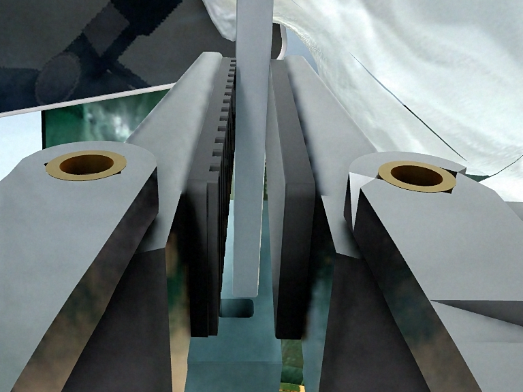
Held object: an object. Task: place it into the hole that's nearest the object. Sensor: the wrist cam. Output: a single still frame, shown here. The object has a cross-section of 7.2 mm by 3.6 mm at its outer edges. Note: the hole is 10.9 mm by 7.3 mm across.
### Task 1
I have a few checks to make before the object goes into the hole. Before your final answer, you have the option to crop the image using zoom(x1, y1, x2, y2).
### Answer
zoom(200, 200, 360, 360)
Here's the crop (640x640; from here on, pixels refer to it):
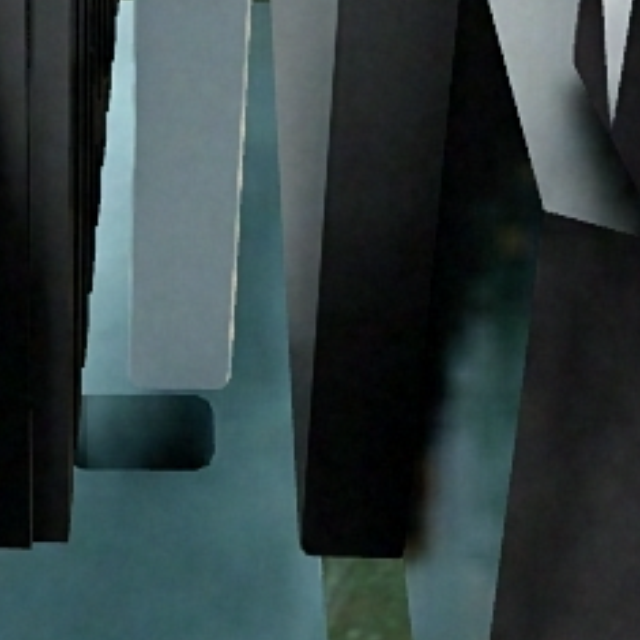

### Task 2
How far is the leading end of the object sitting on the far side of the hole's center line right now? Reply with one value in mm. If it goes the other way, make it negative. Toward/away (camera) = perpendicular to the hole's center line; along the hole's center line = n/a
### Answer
-2

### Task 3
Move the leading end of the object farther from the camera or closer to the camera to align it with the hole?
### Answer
farther
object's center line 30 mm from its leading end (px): (190, 27)
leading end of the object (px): (178, 375)
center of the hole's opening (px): (140, 431)

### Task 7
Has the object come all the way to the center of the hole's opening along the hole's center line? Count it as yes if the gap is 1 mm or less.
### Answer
no
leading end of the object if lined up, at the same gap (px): (142, 353)

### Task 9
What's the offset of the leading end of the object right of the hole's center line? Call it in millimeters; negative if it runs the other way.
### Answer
3

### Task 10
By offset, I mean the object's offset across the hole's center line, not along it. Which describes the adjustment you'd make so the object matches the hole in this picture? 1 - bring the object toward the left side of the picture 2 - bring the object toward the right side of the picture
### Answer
1

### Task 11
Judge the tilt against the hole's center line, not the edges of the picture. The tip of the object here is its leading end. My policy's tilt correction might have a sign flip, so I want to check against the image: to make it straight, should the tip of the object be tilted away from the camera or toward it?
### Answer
The tip should be tilted away from the camera.

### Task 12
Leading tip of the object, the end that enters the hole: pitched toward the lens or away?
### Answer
Toward the lens
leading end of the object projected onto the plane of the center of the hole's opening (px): (175, 453)
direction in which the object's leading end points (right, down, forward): [-0.04, 0.83, 0.56]
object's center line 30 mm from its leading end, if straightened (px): (192, 35)
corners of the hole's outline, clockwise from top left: (67, 393), (213, 394), (215, 470), (63, 469)
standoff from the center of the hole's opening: 8 mm
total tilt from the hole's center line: 2°
